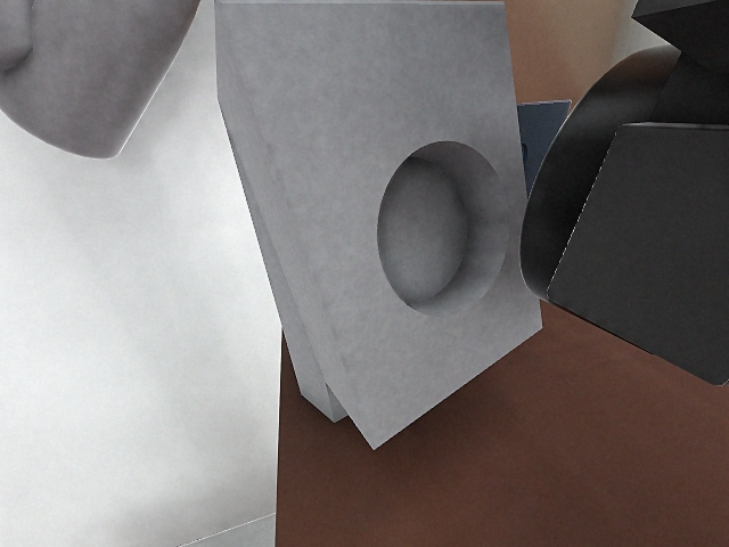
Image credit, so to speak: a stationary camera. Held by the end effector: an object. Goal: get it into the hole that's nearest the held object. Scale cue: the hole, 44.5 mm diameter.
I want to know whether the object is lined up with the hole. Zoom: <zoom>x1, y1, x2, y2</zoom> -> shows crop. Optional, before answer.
<zoom>260, 0, 710, 450</zoom>
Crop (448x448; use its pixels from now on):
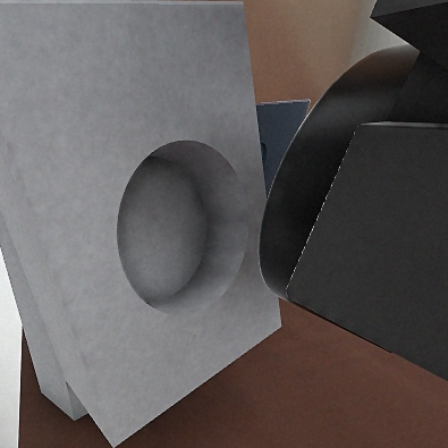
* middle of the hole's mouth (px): (191, 231)
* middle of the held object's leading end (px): (339, 194)
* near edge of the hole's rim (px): (116, 237)
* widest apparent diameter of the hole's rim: 176 px
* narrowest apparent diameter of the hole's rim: 131 px
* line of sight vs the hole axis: 44°
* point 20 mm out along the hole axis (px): (265, 231)
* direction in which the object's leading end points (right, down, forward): [-0.45, -0.41, 0.79]
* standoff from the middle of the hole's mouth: 27.2 mm
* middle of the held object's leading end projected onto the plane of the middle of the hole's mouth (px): (219, 206)
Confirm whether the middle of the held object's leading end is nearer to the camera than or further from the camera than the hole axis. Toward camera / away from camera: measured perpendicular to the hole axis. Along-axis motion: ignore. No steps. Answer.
further
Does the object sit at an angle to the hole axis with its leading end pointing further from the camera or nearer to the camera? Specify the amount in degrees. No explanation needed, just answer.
0°
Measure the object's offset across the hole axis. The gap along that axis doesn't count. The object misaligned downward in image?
No
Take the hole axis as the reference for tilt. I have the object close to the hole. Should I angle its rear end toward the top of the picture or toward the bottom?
Top
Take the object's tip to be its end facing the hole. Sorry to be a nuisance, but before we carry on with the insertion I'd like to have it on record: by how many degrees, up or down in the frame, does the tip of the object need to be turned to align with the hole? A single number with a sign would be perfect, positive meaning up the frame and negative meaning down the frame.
-17°
